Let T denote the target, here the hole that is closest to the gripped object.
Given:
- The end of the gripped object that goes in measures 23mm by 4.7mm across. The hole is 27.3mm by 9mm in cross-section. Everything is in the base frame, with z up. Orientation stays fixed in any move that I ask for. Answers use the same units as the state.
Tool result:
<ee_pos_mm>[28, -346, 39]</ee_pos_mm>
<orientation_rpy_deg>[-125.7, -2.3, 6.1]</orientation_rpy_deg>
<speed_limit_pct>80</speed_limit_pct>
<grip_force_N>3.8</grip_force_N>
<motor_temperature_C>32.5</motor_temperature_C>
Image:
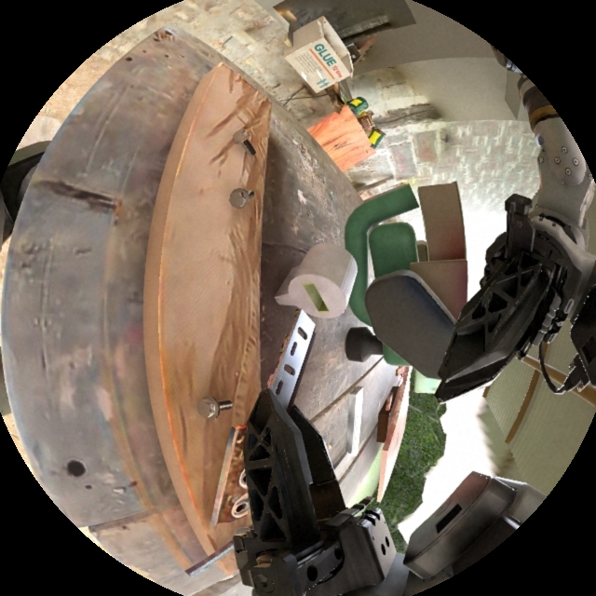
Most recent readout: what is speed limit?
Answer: 80%
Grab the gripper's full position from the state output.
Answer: [28, -346, 39]
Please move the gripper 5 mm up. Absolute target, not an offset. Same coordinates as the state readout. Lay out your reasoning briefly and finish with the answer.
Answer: Now at [28, -346, 39]
Move by [0, 0, 5]
x: 28 + 0 = 28
y: -346 + 0 = -346
z: 39 + 5 = 44
=> [28, -346, 44]
